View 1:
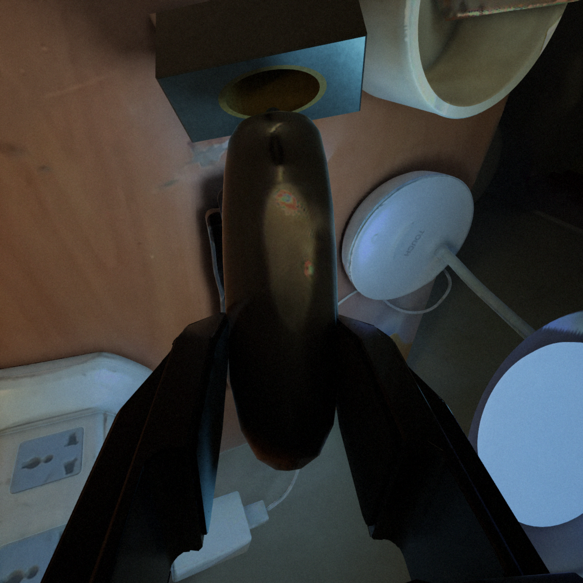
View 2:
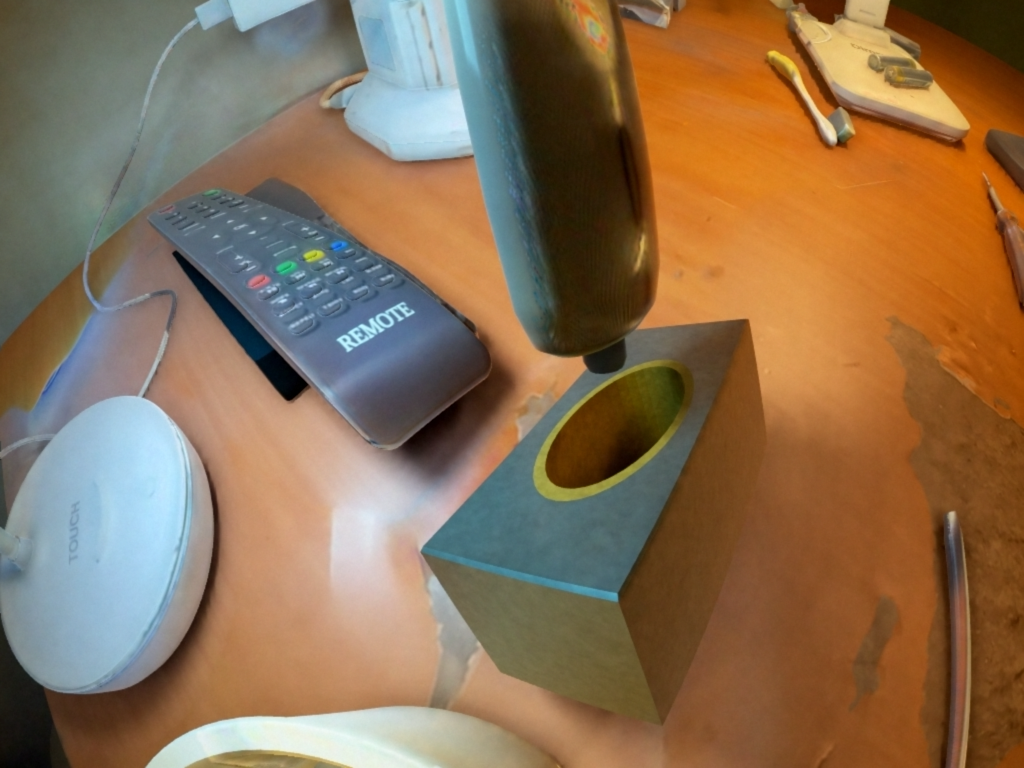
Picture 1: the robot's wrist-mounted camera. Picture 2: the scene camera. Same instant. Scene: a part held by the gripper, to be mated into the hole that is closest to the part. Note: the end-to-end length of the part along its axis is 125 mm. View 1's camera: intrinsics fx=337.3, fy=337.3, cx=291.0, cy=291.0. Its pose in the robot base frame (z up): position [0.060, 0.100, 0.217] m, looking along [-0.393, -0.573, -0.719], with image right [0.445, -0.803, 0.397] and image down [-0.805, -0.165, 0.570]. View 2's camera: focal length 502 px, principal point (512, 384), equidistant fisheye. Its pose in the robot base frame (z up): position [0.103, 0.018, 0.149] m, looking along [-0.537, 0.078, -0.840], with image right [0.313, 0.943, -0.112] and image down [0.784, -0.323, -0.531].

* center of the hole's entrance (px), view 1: (272, 94)
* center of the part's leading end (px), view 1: (273, 114)
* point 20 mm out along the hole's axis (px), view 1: (277, 134)
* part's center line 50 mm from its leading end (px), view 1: (277, 215)
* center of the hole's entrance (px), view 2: (619, 418)
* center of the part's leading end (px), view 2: (605, 365)
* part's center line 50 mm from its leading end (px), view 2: (551, 59)
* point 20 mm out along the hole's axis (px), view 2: (586, 314)
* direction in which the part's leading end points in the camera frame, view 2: [0.20, 0.88, 0.43]
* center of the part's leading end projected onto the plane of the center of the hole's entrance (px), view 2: (621, 416)
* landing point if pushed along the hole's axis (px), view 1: (270, 94)

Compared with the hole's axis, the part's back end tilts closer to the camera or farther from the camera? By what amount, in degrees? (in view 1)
closer, 9°

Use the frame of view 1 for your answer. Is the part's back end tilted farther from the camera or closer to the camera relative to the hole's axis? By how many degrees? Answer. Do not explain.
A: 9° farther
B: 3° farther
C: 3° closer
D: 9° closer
D

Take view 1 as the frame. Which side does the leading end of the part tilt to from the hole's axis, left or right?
right

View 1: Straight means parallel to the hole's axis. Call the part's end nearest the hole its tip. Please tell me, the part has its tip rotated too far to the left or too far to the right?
Too far to the right.
